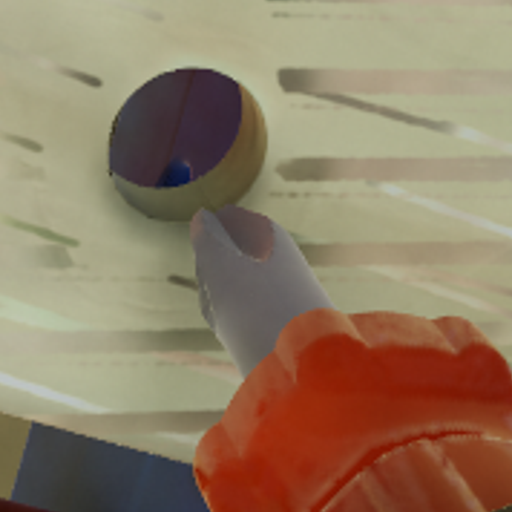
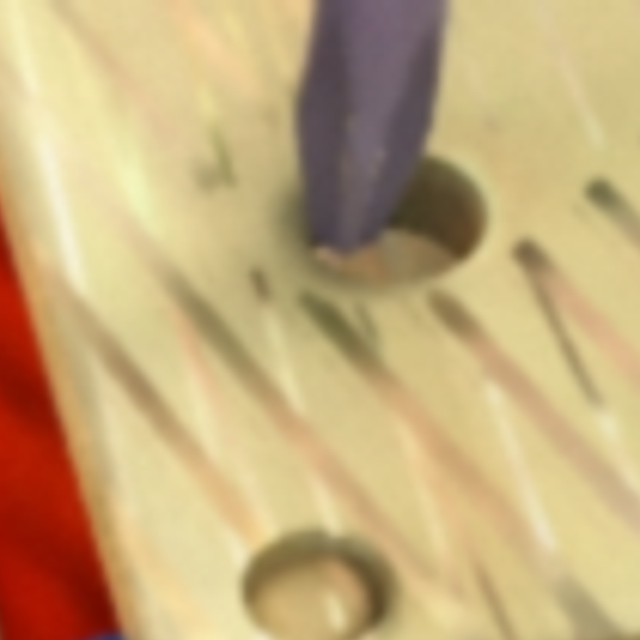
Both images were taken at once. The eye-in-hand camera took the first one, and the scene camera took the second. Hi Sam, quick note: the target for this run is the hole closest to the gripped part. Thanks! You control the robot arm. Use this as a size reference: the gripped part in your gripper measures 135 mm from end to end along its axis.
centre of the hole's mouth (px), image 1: (187, 146)
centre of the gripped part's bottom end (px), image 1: (216, 228)
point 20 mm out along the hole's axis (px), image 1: (241, 228)
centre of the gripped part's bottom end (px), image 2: (343, 241)
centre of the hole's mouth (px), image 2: (393, 213)
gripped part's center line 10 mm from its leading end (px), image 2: (359, 139)
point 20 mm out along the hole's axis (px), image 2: (424, 15)
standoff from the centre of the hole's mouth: 0.0028 m
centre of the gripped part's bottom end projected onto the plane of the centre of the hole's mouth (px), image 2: (340, 266)
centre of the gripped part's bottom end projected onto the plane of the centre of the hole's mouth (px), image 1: (209, 216)
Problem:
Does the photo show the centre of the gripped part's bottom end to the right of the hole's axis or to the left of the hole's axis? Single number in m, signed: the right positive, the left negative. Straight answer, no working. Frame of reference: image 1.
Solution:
0.0019
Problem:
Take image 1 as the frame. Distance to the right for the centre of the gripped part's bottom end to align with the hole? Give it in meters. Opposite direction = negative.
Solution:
-0.0019
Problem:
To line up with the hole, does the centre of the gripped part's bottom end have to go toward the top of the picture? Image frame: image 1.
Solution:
yes
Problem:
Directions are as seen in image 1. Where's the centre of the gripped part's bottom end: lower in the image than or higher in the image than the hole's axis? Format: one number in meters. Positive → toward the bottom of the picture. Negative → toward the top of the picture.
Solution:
0.0070
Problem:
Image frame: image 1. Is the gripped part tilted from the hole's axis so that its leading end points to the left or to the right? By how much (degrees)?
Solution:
2 degrees right
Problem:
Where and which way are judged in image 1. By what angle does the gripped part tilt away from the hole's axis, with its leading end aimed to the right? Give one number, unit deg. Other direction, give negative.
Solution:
2
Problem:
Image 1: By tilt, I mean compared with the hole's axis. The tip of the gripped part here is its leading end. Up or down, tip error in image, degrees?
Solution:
Down 4°
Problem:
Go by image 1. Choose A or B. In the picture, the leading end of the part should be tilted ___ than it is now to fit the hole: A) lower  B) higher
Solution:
B
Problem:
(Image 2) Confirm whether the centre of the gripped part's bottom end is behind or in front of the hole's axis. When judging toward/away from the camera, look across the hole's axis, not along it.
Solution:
in front
